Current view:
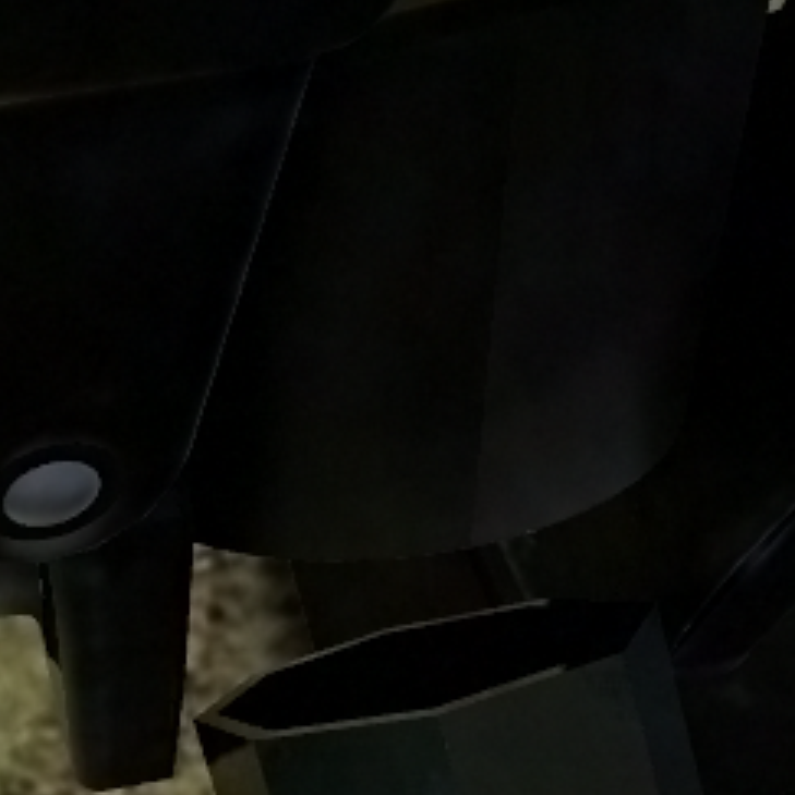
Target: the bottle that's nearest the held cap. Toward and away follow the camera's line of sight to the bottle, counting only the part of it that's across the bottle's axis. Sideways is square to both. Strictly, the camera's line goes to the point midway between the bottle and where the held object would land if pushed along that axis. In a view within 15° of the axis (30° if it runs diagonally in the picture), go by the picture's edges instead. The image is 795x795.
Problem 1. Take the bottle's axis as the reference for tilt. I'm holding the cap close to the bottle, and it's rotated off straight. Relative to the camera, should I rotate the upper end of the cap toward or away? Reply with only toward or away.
away

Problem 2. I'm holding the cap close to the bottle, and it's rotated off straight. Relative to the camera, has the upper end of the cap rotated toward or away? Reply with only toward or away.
toward

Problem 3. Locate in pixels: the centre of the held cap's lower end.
(364, 423)

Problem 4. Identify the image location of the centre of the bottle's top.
(407, 665)

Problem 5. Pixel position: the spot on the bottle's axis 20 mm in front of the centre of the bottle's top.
(323, 362)

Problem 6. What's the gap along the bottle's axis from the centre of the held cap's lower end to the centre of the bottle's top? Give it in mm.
15.6 mm

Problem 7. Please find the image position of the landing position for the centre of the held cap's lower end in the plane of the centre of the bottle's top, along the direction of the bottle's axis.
(427, 655)

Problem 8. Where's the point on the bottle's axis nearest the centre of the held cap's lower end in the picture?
(342, 431)
